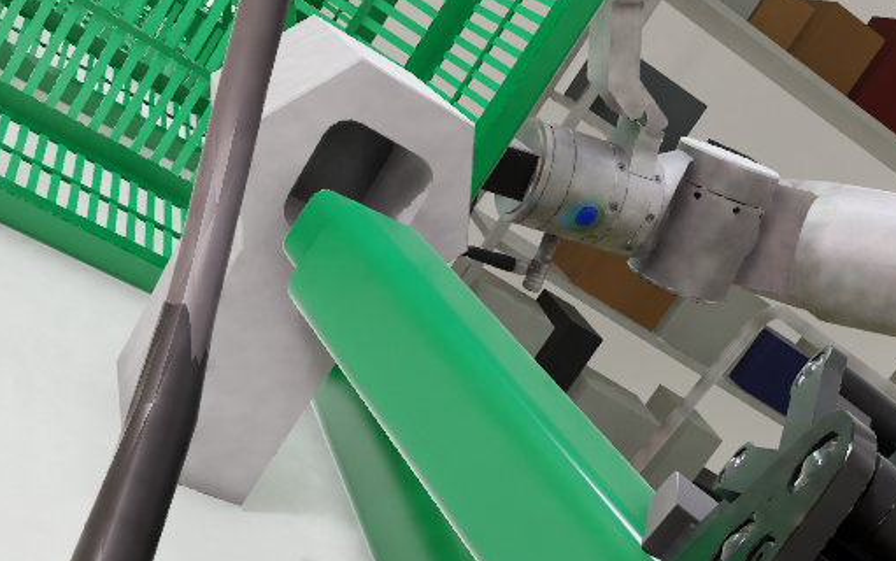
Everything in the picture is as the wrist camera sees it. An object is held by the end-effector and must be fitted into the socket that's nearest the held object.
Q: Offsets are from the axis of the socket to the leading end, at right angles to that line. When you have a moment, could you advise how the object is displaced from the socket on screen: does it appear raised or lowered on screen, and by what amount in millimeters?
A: Lowered, 4.9 mm
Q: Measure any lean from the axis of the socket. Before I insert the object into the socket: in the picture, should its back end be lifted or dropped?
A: Lifted
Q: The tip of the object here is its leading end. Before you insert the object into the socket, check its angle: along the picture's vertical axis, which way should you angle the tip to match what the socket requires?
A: Down
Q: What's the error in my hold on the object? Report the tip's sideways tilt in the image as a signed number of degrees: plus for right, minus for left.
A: -12°
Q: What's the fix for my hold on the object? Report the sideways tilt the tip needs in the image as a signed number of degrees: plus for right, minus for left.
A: 12°
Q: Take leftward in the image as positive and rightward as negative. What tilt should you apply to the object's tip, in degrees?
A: -12°
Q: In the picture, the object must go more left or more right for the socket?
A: More right
